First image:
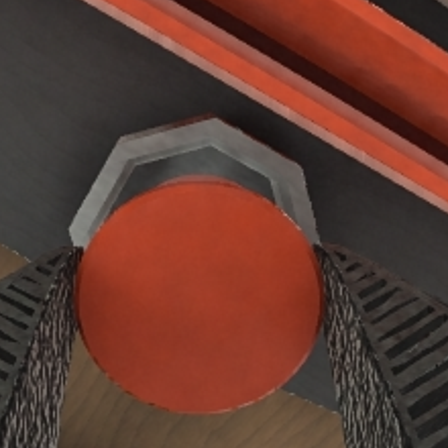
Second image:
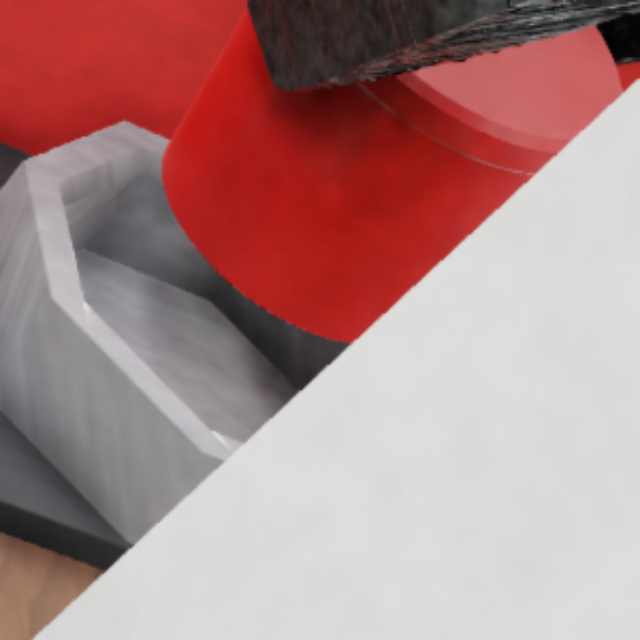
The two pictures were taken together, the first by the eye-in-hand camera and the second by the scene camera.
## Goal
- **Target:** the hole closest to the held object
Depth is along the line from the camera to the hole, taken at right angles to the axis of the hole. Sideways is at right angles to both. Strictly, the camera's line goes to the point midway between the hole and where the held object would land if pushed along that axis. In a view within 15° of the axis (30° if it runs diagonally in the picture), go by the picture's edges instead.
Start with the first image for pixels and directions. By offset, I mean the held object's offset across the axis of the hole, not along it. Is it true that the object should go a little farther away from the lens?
Yes
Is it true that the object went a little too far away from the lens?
No
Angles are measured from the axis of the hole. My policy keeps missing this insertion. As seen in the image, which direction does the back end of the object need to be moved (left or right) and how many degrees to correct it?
Right, 3 degrees
